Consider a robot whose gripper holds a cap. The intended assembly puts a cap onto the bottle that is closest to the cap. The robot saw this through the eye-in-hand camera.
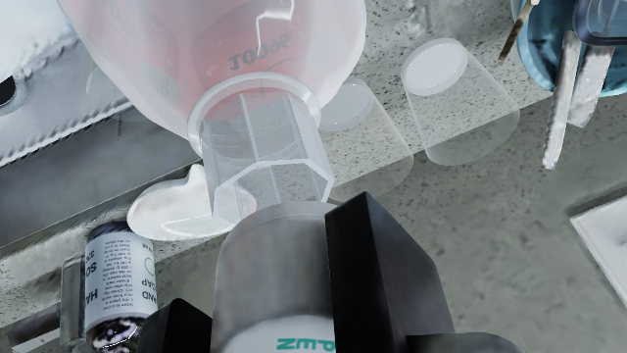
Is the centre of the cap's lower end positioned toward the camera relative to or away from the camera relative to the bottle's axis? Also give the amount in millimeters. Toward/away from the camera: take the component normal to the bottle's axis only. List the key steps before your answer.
Leading end at (305,268), bottle at (273,198)
Gap along the axis ≈ 20.3 mm
Pushed straight on, it lands at (282,184)
Its miss has a component of 11.6 px toward the camera
Scale that way ≈ 2.67 px/mm
Offset = 11.6 / 2.67 = 4.3 mm
So: Toward, 4.3 mm
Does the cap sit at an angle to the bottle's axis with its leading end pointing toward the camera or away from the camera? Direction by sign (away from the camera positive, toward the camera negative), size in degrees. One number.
+20
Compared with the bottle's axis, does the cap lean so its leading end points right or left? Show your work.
Leading end at (305,268)
10 mm back along its center line: (305,309)
If it were straight, that would be at (318,317)
The difference has a component of 11.0 px left
At about 5.69 px/mm, that's 11.0 / 5.69 = 1.9 mm
Its rear end leans asin(1.9 / 10) = 11° that way, so its leading end points right
So: Right
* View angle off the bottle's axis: 56°
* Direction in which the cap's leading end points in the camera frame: [-0.01, -0.57, 0.82]
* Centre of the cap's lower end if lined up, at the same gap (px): (294,281)
